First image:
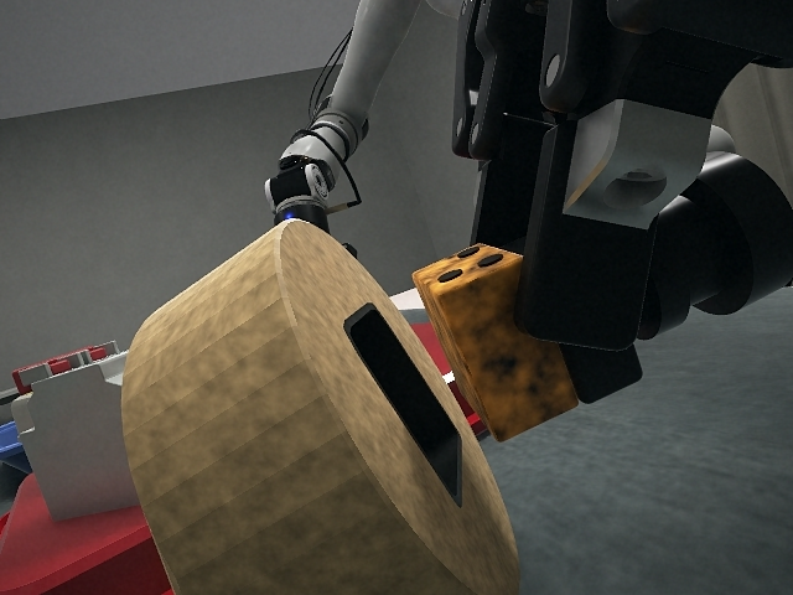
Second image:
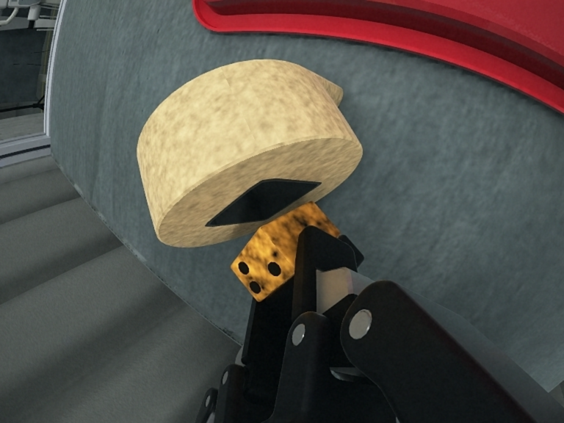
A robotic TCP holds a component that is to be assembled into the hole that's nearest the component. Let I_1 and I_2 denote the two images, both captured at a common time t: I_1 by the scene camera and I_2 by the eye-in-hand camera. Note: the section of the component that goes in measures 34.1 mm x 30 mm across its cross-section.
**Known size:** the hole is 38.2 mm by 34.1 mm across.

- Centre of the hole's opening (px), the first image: (410, 389)
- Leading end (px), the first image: (450, 352)
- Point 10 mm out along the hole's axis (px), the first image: (448, 366)
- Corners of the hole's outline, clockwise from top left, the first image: (345, 331), (374, 306), (457, 432), (456, 500)
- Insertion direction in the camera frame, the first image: [-0.83, 0.53, 0.17]
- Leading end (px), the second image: (271, 232)
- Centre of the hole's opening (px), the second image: (264, 204)
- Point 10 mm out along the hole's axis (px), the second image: (274, 225)
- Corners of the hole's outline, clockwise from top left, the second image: (205, 226), (263, 180), (318, 184), (265, 219)
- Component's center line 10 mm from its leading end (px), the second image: (287, 251)
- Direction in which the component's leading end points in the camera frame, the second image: [-0.64, -0.74, 0.21]
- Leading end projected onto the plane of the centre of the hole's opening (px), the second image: (259, 205)
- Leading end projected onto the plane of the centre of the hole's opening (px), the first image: (403, 381)
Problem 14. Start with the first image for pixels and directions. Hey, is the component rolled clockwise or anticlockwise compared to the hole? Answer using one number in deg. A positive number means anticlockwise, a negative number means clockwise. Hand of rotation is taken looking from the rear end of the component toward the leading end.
10.7
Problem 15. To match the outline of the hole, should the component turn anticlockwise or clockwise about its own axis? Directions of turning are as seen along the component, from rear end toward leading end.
Clockwise
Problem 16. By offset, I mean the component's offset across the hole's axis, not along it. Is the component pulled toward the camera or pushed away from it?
pulled
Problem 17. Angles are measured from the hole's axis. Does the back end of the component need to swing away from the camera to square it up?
No
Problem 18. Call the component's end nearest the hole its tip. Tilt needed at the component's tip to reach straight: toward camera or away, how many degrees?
Away, 14.6°
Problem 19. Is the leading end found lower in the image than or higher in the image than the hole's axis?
Higher
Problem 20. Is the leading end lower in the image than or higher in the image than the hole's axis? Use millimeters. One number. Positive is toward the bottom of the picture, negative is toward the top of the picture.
-2
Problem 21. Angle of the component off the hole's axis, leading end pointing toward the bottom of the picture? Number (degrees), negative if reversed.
-6.4
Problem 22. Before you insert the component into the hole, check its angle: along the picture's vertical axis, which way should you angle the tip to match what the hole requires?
Down
